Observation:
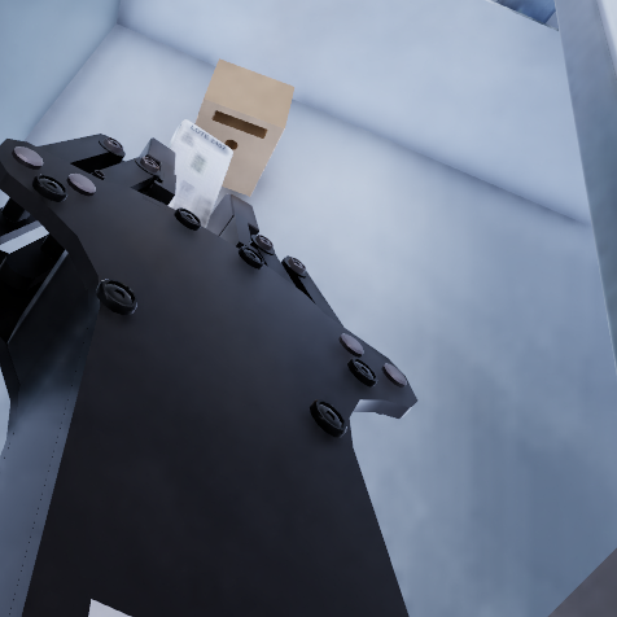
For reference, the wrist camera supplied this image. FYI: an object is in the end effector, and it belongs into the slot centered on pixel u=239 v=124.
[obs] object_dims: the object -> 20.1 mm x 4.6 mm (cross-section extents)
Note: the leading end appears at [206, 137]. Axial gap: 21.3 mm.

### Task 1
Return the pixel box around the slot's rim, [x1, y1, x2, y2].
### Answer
[211, 109, 268, 139]
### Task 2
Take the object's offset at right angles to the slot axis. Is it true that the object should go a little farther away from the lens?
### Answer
Yes
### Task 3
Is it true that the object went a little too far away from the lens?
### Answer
No
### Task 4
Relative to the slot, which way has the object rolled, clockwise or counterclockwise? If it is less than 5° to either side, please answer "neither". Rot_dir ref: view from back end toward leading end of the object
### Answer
clockwise
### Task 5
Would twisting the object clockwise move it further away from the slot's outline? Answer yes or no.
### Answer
Yes
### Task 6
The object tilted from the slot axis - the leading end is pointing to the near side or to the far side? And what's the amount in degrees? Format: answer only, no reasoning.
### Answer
far side, 6°
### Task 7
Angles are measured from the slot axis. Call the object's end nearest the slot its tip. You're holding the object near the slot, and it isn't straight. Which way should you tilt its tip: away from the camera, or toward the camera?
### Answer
toward
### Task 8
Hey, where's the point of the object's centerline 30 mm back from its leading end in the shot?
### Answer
[181, 196]
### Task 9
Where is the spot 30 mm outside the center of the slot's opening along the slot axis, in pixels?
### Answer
[221, 183]
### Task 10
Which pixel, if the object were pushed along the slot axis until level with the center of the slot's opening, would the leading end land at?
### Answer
[220, 98]
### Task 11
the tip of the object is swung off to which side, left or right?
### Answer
right
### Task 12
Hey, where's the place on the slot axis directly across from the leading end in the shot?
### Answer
[227, 164]
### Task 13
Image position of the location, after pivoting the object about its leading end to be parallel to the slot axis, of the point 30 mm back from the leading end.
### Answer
[182, 204]
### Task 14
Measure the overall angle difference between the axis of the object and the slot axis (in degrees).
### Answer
6°
